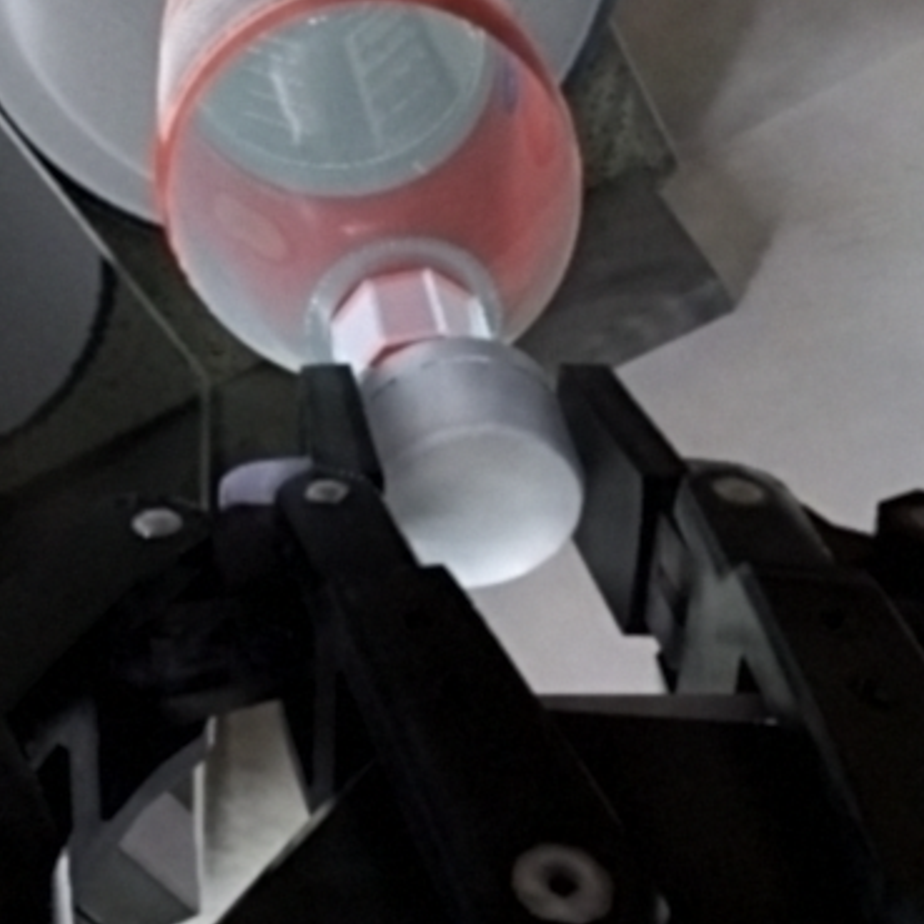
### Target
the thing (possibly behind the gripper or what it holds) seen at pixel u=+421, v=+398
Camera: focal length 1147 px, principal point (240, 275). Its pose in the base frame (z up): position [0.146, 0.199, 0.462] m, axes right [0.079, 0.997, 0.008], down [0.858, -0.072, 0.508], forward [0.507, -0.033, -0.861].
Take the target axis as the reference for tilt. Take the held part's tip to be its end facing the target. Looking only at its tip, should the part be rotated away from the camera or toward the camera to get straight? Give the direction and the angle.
Away from the camera, 3°
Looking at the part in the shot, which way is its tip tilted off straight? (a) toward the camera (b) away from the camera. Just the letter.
a
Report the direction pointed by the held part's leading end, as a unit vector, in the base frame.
[-0.04, -0.01, -1.00]
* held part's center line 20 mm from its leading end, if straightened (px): (474, 510)
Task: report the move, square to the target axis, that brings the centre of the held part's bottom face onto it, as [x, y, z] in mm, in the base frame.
[-1.5, -3.7, 0.0]
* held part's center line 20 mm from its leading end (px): (475, 515)
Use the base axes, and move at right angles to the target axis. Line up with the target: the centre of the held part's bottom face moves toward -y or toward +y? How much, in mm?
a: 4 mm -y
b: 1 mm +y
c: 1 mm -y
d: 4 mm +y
a
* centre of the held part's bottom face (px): (449, 418)
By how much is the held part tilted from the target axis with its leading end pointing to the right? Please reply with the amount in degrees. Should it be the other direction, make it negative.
0
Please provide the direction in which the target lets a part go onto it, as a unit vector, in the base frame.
[0.00, 0.00, -1.00]
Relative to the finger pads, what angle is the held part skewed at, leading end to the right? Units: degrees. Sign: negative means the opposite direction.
-1
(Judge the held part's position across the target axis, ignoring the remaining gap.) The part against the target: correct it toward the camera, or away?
toward the camera
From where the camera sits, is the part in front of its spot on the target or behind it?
behind
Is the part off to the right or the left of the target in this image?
The right
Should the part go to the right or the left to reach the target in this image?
The left
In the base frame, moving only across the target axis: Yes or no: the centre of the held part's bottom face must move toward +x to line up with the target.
no
